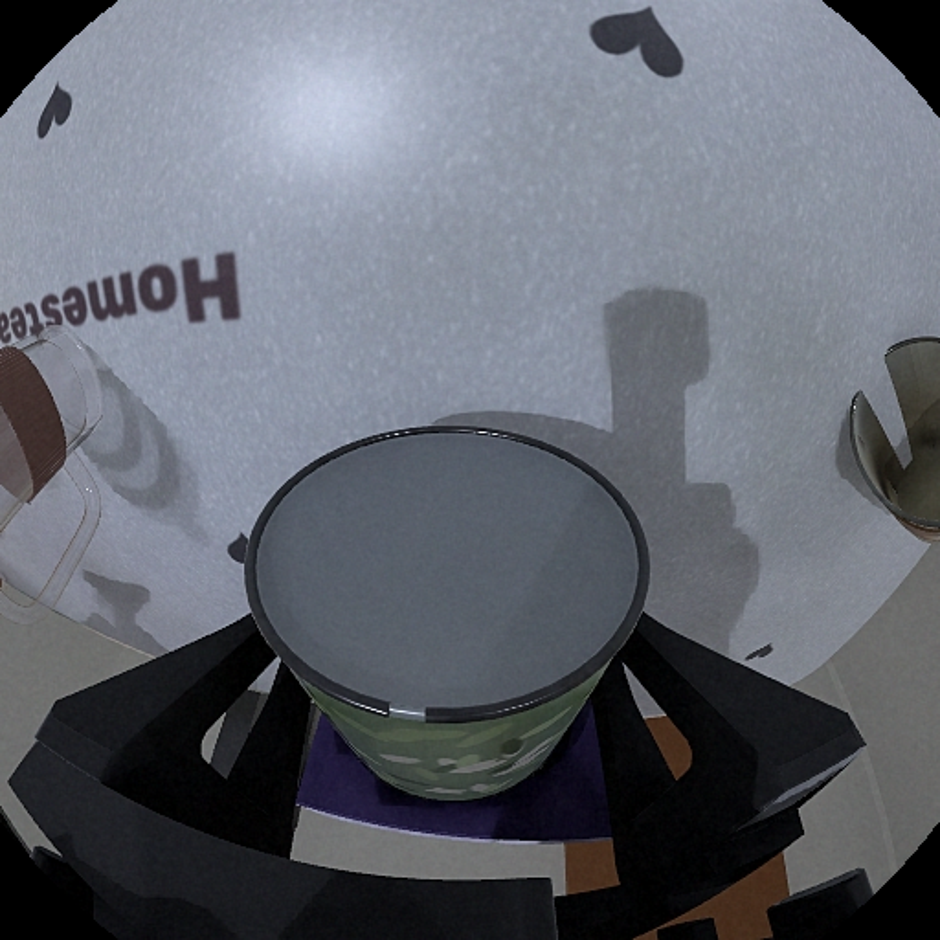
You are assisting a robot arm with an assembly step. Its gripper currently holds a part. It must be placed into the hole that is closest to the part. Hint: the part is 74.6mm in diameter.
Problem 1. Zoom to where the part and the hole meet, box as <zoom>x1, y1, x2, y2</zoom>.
<zoom>250, 460, 730, 940</zoom>
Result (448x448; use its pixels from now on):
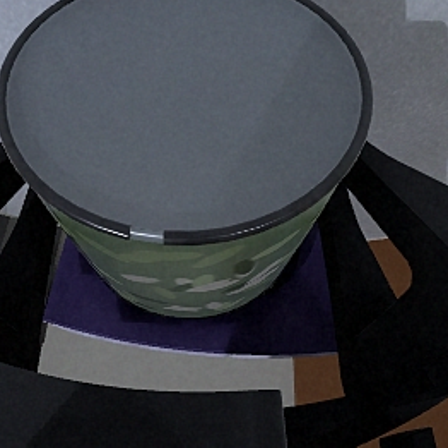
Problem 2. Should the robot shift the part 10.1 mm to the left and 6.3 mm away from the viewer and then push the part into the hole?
No. That move goes the wrong way. Shift the part 10.1 mm to the right and 6.3 mm away from the viewer. Then push it straight in.
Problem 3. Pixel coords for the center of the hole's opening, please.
[217, 209]
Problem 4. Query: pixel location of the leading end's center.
[188, 220]
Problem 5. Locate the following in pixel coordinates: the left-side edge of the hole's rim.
[115, 203]
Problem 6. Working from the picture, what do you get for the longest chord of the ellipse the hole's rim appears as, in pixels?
204
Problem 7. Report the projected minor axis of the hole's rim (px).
174
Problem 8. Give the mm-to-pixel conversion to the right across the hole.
2.7
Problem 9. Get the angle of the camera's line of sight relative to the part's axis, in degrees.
23
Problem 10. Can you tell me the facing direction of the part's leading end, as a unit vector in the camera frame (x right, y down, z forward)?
[-0.02, 0.82, 0.57]
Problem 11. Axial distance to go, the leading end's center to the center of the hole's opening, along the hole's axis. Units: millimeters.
4.2 mm
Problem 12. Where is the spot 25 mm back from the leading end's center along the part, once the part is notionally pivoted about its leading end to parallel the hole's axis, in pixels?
[186, 188]
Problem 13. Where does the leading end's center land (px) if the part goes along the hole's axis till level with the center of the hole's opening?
[188, 224]
